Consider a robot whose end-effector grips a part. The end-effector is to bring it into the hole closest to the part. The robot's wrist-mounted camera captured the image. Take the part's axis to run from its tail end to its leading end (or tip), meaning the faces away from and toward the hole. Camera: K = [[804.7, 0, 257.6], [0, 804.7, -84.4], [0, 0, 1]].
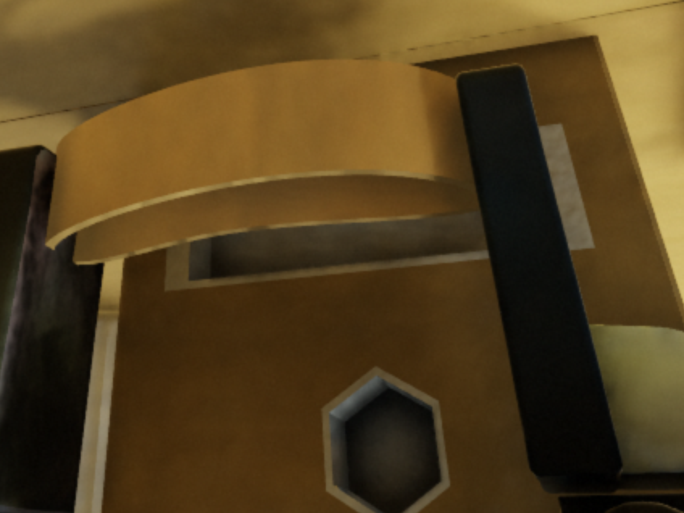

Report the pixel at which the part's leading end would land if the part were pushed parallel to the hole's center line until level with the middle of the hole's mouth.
x=329, y=262
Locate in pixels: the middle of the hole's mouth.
x=360, y=208
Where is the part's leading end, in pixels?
x=267, y=188
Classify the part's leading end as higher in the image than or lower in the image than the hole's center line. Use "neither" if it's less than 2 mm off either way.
lower
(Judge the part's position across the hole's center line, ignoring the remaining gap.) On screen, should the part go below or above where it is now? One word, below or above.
above
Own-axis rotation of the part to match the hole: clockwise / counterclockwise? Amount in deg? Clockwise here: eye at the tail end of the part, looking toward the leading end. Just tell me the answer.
clockwise, 1°
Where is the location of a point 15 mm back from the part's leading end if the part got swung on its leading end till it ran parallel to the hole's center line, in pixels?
x=228, y=142
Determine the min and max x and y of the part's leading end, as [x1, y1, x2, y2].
[73, 108, 490, 267]
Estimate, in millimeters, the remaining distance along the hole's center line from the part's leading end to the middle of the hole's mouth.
33 mm
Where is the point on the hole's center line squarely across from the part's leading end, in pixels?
x=308, y=124
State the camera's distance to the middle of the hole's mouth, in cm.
13.9 cm
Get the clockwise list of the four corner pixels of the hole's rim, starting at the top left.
x=192, y=179, x=536, y=133, x=563, y=242, x=188, y=281
